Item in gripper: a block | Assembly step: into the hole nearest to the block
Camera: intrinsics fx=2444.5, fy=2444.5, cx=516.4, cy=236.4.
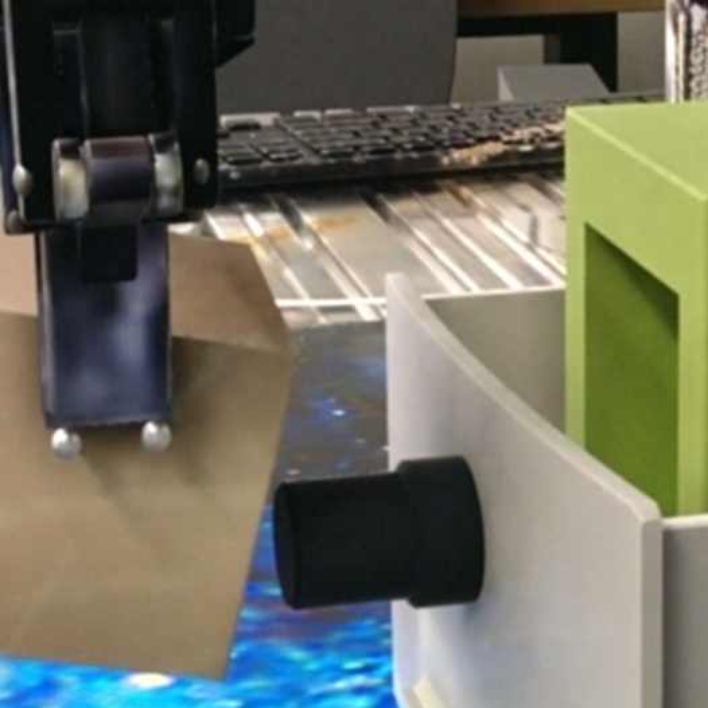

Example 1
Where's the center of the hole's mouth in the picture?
(628, 421)
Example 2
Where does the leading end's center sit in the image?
(239, 453)
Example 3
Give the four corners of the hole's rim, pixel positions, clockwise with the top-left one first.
(584, 220), (679, 294), (676, 642), (584, 528)
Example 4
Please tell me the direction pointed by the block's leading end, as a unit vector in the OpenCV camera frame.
[0.94, 0.16, 0.30]
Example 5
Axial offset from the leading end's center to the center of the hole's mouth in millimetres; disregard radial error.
71.1 mm
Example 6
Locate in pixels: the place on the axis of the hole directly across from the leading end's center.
(238, 451)
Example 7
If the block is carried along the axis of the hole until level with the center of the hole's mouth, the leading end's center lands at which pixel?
(628, 422)
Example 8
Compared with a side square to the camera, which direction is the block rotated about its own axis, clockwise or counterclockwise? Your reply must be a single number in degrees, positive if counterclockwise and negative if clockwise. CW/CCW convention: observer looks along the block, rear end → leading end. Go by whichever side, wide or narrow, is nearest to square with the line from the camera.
-21.2
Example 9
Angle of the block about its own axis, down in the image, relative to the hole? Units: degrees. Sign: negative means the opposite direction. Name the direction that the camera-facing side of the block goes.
5.5
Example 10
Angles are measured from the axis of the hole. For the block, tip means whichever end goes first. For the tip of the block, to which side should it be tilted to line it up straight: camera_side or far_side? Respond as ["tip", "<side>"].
["tip", "camera_side"]
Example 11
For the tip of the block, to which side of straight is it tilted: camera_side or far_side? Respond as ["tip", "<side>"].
["tip", "far_side"]
